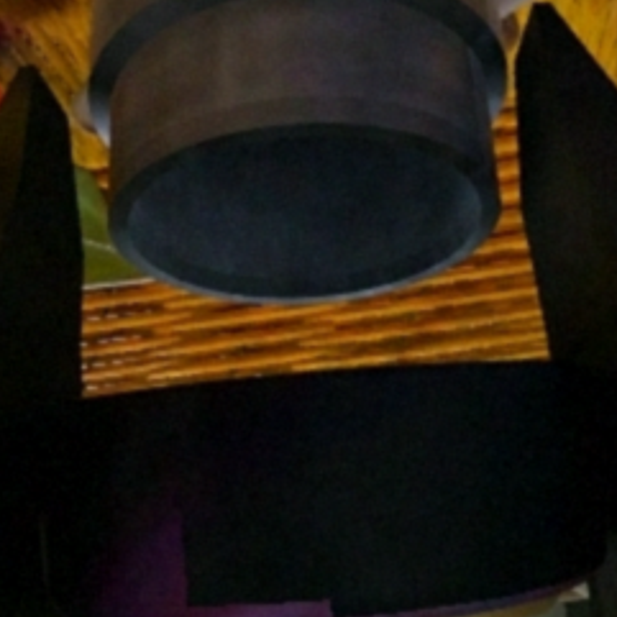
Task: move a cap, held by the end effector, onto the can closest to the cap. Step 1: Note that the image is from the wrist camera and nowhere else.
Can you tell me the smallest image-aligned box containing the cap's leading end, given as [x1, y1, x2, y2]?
[34, 358, 586, 415]
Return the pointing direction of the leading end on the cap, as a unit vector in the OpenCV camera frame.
[-0.08, -0.99, 0.10]
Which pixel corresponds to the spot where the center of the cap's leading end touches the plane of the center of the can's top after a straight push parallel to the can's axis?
x=299, y=216
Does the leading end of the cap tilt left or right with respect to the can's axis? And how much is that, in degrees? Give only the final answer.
2 degrees left
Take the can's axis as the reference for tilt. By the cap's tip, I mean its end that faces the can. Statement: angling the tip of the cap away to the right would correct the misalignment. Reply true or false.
true
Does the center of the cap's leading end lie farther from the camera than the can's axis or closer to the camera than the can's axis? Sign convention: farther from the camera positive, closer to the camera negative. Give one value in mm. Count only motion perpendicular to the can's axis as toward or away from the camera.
-3.6
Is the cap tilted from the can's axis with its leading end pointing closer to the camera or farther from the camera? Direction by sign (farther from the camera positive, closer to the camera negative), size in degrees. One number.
-13
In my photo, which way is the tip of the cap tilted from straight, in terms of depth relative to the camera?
Toward the camera
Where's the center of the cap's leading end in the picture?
x=308, y=391
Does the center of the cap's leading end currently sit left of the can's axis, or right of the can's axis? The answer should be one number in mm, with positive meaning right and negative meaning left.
-0.3
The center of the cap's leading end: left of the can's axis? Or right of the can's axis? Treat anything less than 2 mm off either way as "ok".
ok
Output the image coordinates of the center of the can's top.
x=303, y=232
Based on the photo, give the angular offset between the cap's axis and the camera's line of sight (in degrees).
87
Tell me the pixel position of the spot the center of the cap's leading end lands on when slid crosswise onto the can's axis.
x=312, y=401
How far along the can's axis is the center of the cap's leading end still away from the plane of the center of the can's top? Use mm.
18.2 mm
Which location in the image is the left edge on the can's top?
x=109, y=242
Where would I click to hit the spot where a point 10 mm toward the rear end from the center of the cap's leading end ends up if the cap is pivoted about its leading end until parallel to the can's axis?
x=314, y=499
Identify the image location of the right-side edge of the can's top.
x=500, y=221
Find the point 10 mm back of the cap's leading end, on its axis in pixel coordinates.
x=317, y=500
